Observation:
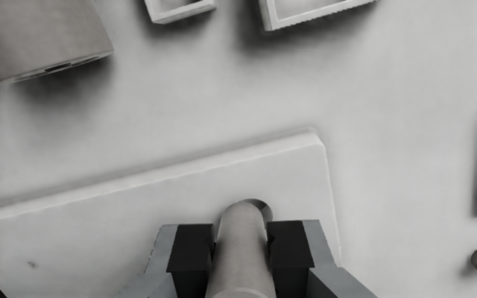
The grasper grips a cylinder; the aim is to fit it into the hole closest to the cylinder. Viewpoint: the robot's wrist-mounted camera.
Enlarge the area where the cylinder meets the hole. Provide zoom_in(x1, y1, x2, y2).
zoom_in(170, 118, 350, 298)
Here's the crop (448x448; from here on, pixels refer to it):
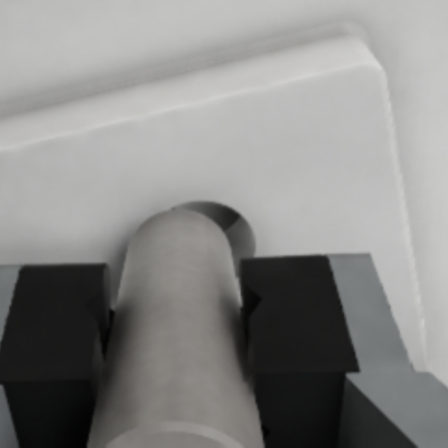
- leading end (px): (179, 258)
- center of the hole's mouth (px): (200, 247)
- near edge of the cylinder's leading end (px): (177, 207)
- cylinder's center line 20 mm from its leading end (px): (177, 326)
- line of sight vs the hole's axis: 38 degrees
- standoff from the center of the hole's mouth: 0.26 cm
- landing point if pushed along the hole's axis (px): (179, 247)
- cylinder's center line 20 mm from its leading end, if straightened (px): (180, 360)
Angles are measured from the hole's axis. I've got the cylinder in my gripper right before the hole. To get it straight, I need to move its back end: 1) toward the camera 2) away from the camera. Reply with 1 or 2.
2
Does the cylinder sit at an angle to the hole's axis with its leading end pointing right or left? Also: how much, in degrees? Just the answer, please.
0 degrees
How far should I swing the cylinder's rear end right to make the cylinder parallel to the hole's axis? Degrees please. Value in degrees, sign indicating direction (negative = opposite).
0
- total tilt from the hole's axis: 15 degrees
